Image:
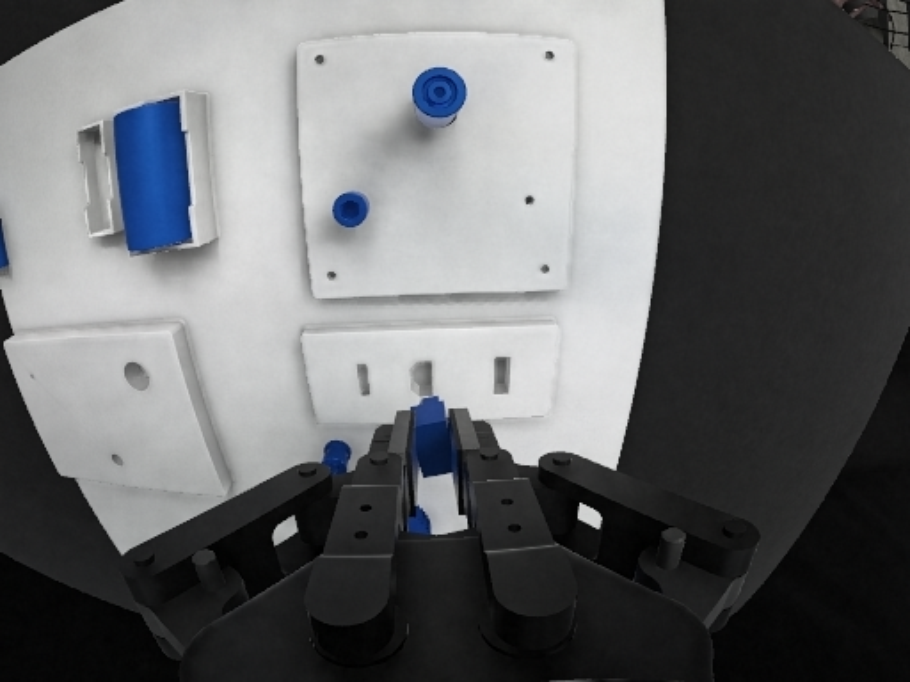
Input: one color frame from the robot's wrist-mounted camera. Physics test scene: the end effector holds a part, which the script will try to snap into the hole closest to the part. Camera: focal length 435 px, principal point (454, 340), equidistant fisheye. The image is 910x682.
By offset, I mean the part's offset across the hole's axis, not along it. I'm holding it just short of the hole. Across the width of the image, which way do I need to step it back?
To the left.
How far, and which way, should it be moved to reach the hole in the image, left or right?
5 mm left
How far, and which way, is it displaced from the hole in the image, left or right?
5 mm right
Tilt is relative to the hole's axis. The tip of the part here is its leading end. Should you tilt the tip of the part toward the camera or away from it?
toward
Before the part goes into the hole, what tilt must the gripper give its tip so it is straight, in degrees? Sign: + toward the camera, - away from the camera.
+7°
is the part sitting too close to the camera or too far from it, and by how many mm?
too close to the camera, 3 mm
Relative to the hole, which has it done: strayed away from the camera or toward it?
toward
